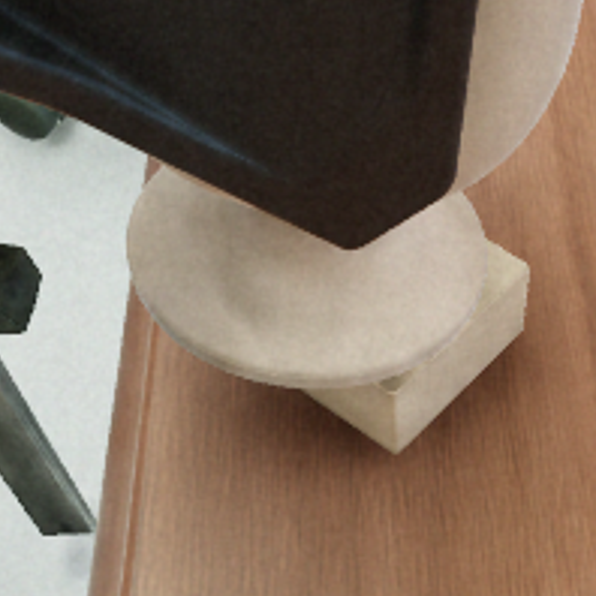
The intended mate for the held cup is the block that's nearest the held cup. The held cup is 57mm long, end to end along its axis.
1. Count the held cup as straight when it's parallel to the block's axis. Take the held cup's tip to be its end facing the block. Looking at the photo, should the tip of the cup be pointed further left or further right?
It should be pointed further right.
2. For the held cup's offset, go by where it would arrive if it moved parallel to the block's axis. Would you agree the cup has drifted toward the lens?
Yes
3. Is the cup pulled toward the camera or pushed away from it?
pulled
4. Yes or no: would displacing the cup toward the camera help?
No
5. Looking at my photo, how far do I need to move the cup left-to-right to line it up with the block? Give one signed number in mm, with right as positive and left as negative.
+8 mm
